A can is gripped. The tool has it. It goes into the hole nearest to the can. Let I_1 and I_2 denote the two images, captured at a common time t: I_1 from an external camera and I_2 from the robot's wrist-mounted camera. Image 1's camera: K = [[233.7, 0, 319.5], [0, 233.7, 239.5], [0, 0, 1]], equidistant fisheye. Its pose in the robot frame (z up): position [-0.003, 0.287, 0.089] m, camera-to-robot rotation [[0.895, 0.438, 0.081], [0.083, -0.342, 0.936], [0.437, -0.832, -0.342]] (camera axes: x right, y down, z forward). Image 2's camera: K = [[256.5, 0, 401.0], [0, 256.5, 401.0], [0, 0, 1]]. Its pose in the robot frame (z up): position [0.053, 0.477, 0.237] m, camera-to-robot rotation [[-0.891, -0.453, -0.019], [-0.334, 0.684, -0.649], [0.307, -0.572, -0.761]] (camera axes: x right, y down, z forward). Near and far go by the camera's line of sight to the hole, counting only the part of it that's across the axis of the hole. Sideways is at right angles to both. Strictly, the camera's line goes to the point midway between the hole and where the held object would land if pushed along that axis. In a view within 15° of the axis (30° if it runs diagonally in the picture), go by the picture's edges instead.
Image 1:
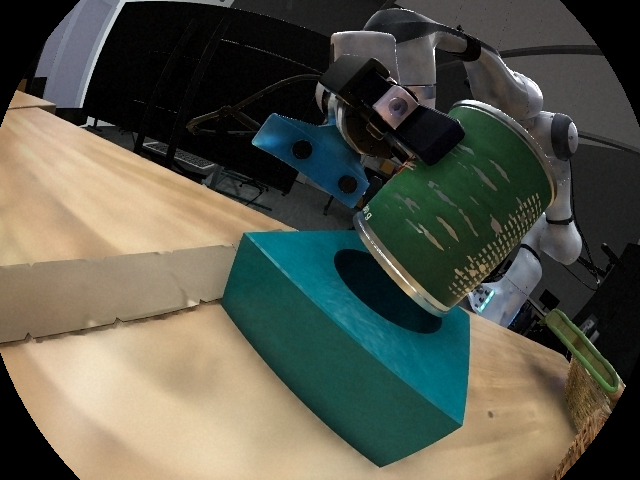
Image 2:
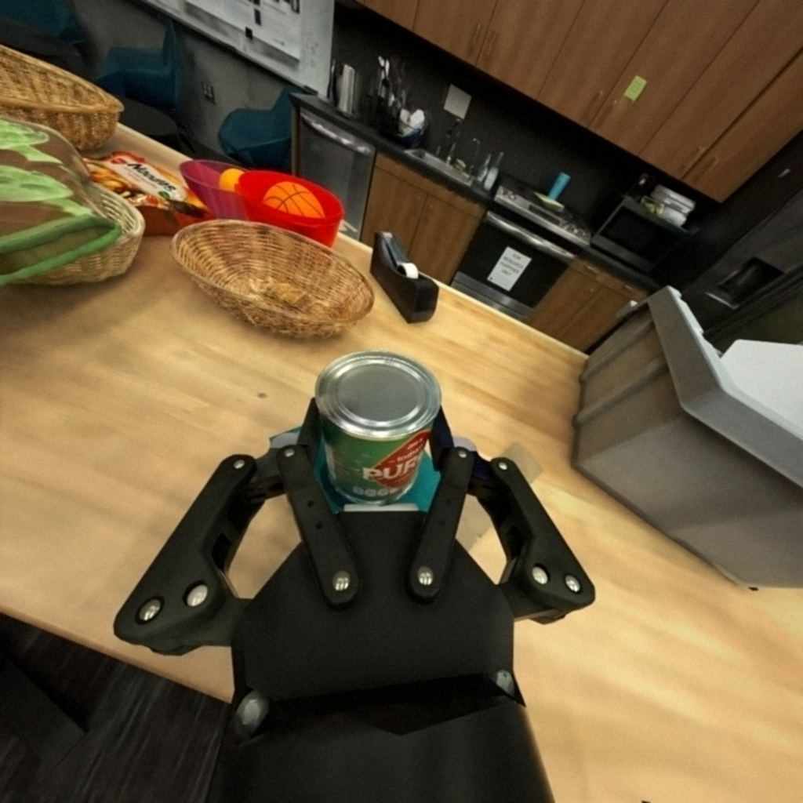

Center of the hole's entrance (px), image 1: (391, 286)
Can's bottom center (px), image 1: (402, 263)
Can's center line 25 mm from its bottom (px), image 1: (438, 227)
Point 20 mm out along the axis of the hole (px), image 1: (412, 255)
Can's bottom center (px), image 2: (373, 461)
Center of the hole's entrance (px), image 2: (365, 468)
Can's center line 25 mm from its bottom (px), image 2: (375, 441)
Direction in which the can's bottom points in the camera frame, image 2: [-0.12, 0.70, 0.71]
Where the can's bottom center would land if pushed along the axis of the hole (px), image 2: (369, 468)
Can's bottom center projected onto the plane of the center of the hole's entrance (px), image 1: (387, 285)
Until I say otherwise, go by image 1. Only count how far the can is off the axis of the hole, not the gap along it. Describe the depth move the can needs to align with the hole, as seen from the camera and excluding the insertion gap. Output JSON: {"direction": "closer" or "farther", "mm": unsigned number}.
{"direction": "farther", "mm": 2.9}
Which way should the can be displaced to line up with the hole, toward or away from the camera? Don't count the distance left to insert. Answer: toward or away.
away
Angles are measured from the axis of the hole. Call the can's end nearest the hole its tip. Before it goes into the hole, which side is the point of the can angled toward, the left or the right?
It's angled toward the left.
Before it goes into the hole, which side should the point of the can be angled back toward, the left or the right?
It should be angled back toward the right.
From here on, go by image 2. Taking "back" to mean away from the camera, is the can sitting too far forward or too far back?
too far back
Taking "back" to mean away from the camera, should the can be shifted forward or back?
forward
